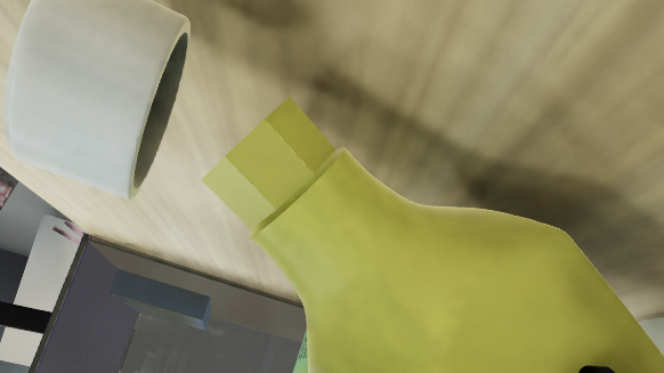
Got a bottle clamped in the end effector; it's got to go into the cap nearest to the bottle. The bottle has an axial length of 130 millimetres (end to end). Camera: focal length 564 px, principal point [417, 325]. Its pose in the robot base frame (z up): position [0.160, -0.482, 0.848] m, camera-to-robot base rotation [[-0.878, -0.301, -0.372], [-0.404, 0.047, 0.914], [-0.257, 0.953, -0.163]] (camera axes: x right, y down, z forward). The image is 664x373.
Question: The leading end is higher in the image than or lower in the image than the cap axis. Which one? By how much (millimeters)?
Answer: Higher, 1.5 mm
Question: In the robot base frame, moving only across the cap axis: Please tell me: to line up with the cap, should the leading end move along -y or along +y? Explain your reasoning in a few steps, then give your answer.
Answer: Move down in the image ≈ 1.5 mm, along [0.00, 0.36, 0.93]
Move farther from the camera ≈ -13.1 mm, along [0.00, 0.93, -0.36]
y: 1.5 × 0.36 + -13.1 × 0.93 = -11.6 mm
Answer: -y
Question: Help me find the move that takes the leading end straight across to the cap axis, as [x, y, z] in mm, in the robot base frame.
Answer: [0.0, -11.7, 6.1]
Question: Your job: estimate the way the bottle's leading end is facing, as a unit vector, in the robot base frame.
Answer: [0.90, -0.12, -0.41]
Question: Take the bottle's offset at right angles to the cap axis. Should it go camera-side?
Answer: Yes.
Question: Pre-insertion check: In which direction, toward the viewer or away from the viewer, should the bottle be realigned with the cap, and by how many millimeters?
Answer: Toward the viewer, 13.1 mm
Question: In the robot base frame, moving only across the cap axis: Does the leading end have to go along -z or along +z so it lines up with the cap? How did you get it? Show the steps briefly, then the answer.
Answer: Move down in the image ≈ 1.5 mm, along [0.00, 0.36, 0.93]
Move farther from the camera ≈ -13.1 mm, along [0.00, 0.93, -0.36]
z: 1.5 × 0.93 + -13.1 × -0.36 = 6.1 mm
Answer: +z
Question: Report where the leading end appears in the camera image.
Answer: [245, 137]
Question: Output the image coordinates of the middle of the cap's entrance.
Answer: [160, 112]
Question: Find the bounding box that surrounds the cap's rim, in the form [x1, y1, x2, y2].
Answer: [132, 31, 186, 188]
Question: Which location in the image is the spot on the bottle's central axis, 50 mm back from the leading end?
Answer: [428, 330]
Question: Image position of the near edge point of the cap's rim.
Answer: [148, 108]
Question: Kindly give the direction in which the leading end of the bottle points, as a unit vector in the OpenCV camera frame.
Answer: [-0.64, -0.67, -0.38]
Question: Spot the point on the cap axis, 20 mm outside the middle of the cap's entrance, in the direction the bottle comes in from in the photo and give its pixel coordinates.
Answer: [293, 168]
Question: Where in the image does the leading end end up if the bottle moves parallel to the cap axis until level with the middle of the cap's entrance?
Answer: [173, 107]
